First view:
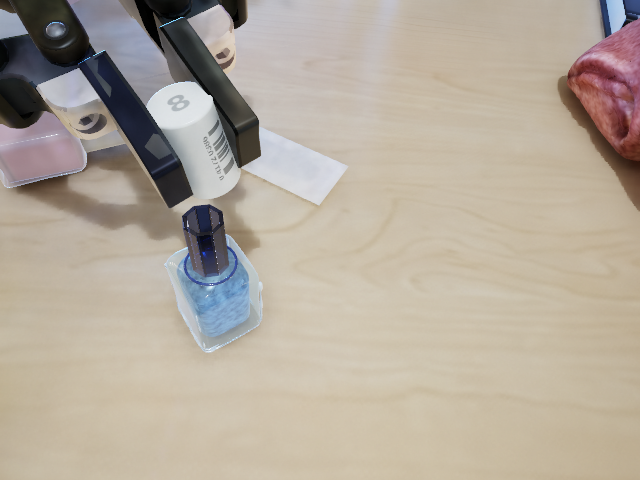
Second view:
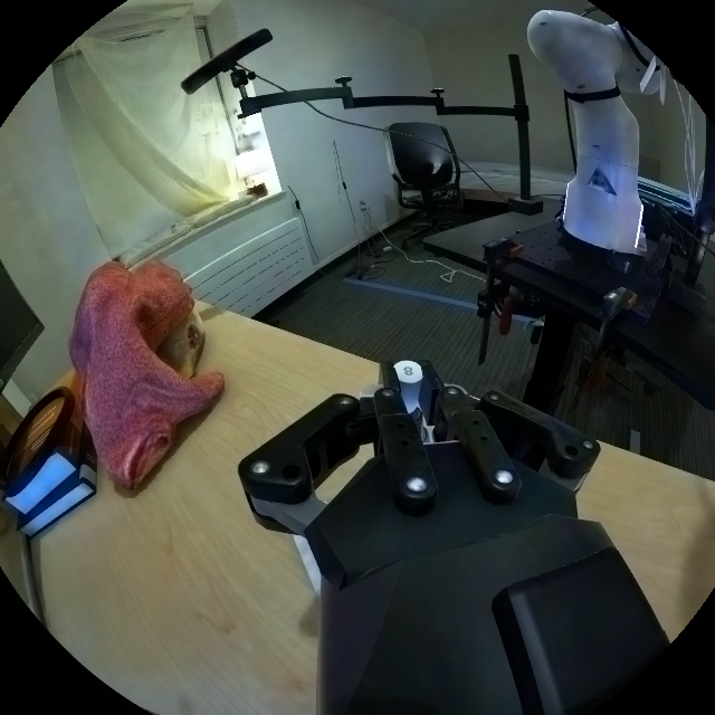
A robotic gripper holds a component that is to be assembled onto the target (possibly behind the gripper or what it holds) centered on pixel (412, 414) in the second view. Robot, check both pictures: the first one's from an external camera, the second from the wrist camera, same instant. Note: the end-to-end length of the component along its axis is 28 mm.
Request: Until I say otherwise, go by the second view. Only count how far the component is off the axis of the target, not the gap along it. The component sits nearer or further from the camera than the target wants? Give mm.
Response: Nearer, 2 mm.
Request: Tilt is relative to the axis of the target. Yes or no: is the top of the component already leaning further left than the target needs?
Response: no
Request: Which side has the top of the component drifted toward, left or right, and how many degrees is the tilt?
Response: Right, 12°
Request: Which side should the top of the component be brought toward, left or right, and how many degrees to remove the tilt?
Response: Left, 12°
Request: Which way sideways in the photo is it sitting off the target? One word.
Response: left
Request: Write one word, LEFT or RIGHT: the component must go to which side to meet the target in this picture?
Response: RIGHT
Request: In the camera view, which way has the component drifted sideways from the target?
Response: To the left
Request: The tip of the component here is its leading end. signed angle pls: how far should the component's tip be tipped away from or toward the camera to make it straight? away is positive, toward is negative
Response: -2°
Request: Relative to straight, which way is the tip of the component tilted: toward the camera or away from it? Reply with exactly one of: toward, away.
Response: away
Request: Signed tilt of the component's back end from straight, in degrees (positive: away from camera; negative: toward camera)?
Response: -2°
